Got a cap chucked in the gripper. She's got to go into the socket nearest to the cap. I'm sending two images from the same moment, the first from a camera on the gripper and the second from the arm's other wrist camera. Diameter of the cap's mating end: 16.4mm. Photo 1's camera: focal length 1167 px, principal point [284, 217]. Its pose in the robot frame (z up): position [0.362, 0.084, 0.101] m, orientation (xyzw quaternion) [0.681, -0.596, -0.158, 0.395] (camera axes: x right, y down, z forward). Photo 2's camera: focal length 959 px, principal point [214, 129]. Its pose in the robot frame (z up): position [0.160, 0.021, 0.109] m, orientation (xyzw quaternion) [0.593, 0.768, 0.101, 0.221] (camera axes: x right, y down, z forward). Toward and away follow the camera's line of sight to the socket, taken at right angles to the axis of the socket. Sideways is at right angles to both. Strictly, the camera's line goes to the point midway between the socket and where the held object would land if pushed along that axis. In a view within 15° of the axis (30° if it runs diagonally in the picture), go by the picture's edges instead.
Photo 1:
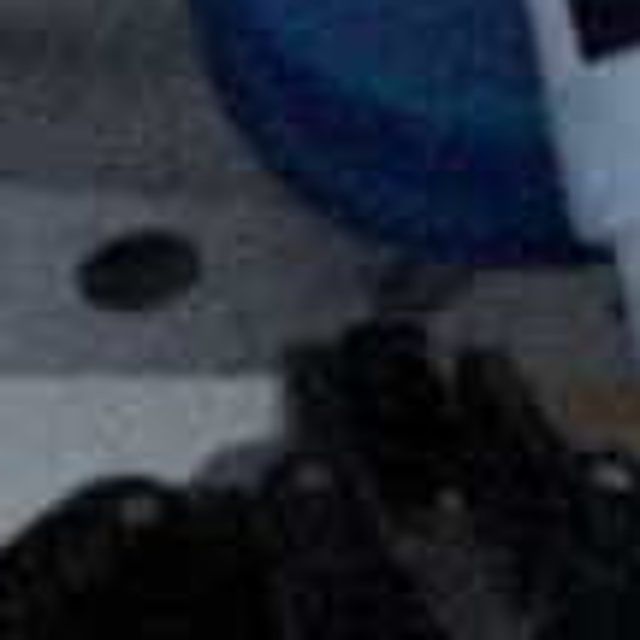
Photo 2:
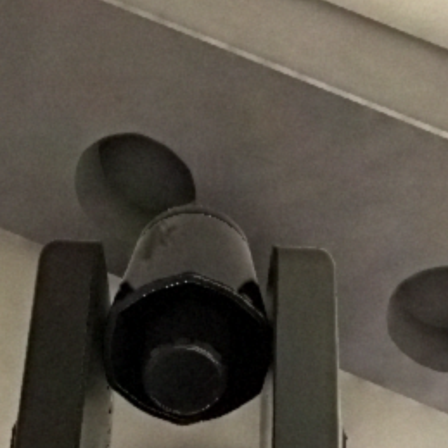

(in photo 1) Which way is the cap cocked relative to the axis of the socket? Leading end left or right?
Right
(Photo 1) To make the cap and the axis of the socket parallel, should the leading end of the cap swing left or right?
Left
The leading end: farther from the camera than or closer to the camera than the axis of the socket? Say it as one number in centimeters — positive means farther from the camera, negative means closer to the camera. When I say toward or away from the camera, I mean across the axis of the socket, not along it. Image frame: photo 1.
-0.6
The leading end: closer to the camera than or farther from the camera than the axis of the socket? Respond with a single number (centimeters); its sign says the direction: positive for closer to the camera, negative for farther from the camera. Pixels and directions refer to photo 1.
0.6
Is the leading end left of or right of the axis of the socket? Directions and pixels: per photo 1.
Left
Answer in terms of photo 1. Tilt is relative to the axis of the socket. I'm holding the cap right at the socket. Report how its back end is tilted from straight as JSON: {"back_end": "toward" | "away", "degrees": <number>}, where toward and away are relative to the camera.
{"back_end": "away", "degrees": 2}
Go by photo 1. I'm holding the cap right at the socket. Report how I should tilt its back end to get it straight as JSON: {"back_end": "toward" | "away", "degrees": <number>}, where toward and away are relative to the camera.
{"back_end": "toward", "degrees": 2}
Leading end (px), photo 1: [381, 344]
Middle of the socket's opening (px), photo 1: [425, 284]
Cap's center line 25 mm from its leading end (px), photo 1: [398, 501]
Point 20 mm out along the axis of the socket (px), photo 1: [469, 386]
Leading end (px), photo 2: [192, 256]
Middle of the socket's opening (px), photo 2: [134, 190]
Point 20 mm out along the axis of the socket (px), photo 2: [86, 267]
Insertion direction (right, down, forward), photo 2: [0.22, -0.42, 0.88]
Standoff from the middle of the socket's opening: 1.1 cm
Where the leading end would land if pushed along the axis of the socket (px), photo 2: [212, 213]
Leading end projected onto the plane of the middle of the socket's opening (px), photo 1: [359, 287]
